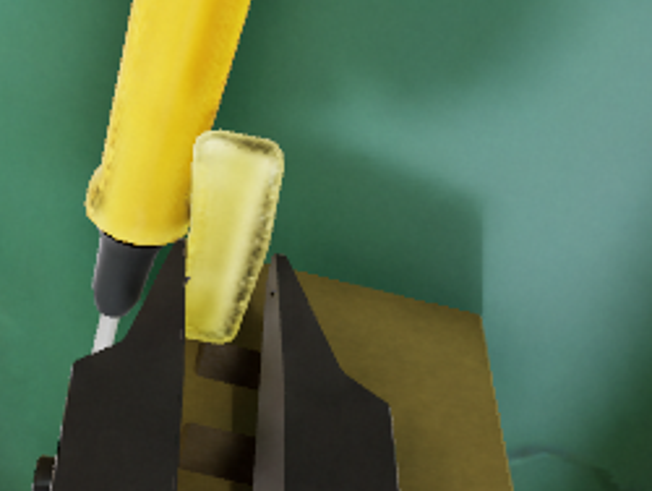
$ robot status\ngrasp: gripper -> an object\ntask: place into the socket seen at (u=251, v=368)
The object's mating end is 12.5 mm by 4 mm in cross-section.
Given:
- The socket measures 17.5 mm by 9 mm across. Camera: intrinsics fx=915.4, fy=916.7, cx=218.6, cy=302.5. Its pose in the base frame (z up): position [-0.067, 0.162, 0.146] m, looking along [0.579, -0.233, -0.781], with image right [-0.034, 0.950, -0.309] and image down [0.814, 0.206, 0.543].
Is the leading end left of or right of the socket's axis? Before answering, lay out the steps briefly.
Leading end at (198, 334), socket at (251, 368)
Gap along the axis ≈ 0.9 mm
Pushed straight in, it lands at (197, 338)
Its miss has a component of 59.6 px left
Scale that way ≈ 6.37 px/mm
Offset = 59.6 / 6.37 = 9.4 mm
Answer: Left
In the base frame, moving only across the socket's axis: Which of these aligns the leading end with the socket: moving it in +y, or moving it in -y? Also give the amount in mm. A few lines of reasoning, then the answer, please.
Move right ≈ 9.4 mm, along [0.18, 0.97, -0.13]
Move away from the camera ≈ -3.4 mm, along [-0.02, -0.13, -0.99]
y: 9.4 × 0.97 + -3.4 × -0.13 = 9.6 mm
Answer: +y, 9.6 mm
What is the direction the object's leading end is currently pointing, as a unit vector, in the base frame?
[0.98, -0.18, 0.00]
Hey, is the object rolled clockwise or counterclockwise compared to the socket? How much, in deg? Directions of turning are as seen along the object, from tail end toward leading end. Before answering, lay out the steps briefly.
Across its leading end, its midline runs from (166, 330) to (230, 339)
Matched to the socket, that would run from (166, 327) to (230, 342)
So it's rolled about 8° counterclockwise
Answer: Counterclockwise, 8°
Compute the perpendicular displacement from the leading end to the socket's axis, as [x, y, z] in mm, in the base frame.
[1.8, 9.6, 2.1]
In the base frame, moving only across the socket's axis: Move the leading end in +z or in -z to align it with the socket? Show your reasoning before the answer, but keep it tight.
Move right ≈ 9.4 mm, along [0.18, 0.97, -0.13]
Move away from the camera ≈ -3.4 mm, along [-0.02, -0.13, -0.99]
z: 9.4 × -0.13 + -3.4 × -0.99 = 2.1 mm
Answer: +z
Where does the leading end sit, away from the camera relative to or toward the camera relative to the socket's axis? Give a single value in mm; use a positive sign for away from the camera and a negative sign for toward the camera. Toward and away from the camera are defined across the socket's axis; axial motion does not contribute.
+3.4
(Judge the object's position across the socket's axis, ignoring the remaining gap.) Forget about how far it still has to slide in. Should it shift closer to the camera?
Yes
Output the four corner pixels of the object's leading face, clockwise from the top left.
(166, 321), (230, 331), (231, 347), (165, 338)
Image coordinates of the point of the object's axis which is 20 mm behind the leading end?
(225, 231)
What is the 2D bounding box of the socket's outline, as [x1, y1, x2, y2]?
[192, 337, 306, 401]
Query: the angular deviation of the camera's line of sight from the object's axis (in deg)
50°
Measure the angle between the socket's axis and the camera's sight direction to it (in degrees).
49°
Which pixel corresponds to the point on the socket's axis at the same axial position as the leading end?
(252, 364)
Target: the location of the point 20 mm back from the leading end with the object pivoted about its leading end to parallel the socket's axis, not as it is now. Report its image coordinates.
(225, 231)
